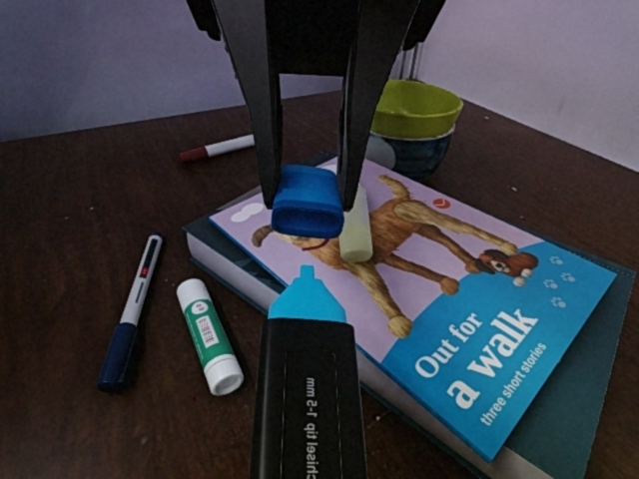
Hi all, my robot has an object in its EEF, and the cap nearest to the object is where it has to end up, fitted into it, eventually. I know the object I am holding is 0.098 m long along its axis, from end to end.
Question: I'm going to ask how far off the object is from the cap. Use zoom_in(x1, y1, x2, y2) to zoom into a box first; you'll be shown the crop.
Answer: zoom_in(210, 170, 410, 370)
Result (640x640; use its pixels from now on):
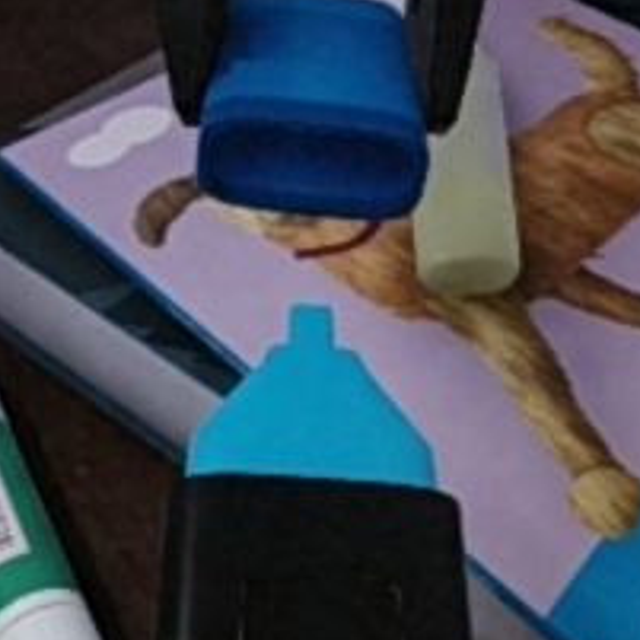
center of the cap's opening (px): [312, 171]
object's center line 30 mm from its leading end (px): [311, 562]
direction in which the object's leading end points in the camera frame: [-0.03, -0.72, 0.69]
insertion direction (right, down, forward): [-0.02, -0.65, 0.76]
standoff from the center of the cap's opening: 17.6 mm
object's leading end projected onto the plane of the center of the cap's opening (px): [311, 200]
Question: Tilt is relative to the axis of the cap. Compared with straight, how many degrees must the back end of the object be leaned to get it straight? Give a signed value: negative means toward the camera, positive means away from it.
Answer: -6°
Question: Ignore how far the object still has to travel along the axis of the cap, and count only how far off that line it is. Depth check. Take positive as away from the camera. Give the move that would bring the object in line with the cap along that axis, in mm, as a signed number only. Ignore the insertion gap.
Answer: -4.4
